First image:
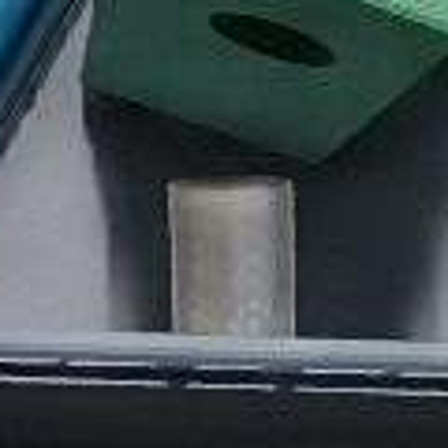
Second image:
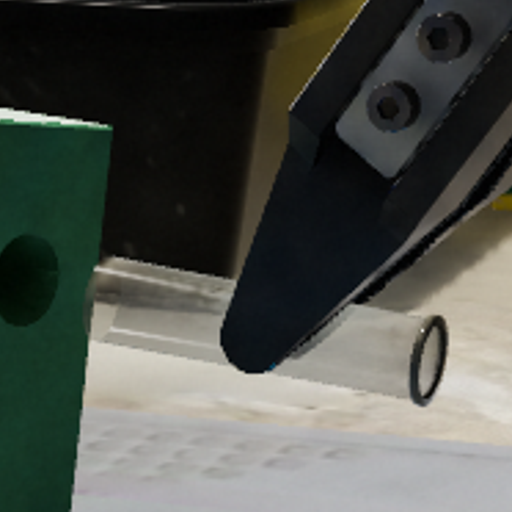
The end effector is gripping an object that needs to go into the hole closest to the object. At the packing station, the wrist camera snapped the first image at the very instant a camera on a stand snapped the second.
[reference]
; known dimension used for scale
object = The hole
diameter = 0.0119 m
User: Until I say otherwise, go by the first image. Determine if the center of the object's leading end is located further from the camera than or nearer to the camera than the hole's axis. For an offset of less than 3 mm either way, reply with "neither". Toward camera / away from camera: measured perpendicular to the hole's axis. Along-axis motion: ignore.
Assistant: neither
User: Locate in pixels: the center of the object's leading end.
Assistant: (230, 183)
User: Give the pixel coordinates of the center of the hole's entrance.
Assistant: (272, 40)
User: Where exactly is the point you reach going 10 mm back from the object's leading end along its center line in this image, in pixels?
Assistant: (233, 297)
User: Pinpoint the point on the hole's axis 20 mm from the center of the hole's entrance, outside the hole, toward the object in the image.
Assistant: (202, 251)
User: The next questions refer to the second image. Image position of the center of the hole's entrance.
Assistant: (25, 280)
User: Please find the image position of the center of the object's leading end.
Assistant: (102, 298)
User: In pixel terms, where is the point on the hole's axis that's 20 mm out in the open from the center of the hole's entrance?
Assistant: (136, 304)
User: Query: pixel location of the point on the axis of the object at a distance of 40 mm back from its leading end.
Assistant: (400, 355)
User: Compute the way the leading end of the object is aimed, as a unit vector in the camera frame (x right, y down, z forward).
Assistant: [-0.92, -0.17, 0.35]
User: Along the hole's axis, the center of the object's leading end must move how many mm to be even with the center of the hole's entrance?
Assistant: 13.4 mm
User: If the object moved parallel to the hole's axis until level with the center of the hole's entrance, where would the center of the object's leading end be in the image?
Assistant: (28, 282)
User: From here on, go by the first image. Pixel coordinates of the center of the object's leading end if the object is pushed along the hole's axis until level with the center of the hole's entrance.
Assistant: (277, 42)
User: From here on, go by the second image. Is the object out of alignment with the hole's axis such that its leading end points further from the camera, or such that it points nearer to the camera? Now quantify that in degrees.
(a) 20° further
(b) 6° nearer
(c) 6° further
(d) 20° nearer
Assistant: d
